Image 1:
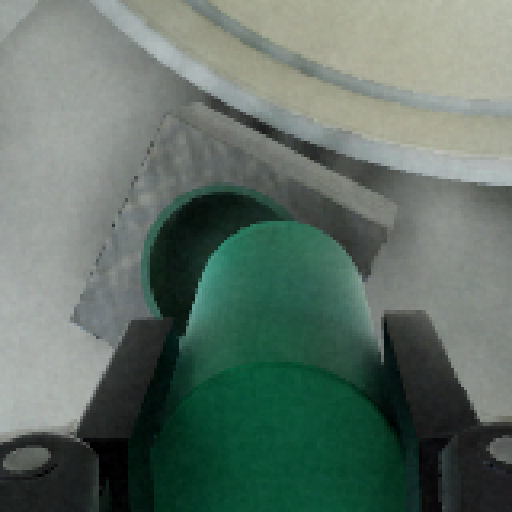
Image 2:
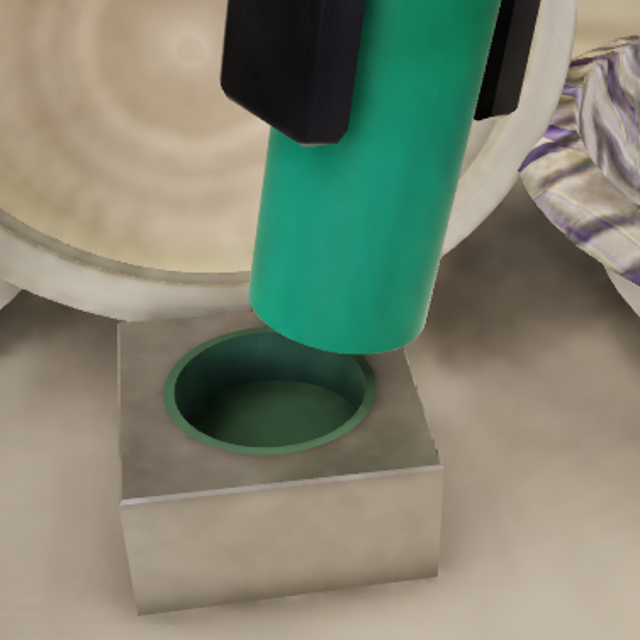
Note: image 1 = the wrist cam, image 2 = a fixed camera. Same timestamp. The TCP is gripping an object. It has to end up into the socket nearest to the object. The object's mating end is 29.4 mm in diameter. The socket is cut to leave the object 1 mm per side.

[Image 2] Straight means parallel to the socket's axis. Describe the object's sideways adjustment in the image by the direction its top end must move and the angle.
Left, 10°

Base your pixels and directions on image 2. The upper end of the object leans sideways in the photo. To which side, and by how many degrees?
Right, 10°

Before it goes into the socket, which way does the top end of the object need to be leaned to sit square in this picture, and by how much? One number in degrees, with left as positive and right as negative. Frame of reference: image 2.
10°

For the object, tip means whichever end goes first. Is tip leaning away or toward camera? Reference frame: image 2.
toward

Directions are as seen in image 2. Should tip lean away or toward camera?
away

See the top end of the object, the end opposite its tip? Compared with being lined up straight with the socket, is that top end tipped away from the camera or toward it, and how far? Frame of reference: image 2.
Away from the camera, 2 degrees.

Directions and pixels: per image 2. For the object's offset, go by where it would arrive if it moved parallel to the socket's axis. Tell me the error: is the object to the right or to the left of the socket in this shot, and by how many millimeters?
To the right, 11.4 millimeters

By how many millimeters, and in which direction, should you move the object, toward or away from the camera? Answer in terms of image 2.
5.8 mm toward the camera

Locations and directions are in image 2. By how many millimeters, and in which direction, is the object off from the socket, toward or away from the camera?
5.8 mm away from the camera

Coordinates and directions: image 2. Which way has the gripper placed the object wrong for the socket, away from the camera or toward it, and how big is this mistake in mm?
Away from the camera, 5.8 mm.
